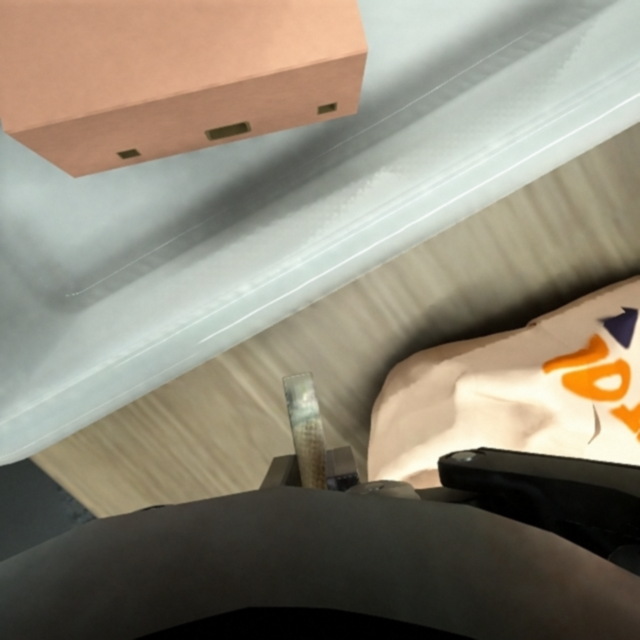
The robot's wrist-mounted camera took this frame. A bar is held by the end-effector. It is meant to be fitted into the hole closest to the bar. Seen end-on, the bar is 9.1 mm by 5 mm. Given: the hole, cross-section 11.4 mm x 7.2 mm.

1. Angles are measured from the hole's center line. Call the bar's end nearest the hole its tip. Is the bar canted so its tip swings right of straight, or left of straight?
Right
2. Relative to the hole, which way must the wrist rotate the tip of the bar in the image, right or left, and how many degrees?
Left, 3 degrees
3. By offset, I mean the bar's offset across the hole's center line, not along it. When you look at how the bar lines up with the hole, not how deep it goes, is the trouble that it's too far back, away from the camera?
Yes
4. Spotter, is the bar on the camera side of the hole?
No
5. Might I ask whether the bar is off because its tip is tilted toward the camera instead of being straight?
No
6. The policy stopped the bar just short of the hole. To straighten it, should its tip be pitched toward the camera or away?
Its tip should be pitched toward the camera.
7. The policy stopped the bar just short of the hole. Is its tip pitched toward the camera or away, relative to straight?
Its tip is pitched away from the camera.
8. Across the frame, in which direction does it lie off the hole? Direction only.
right
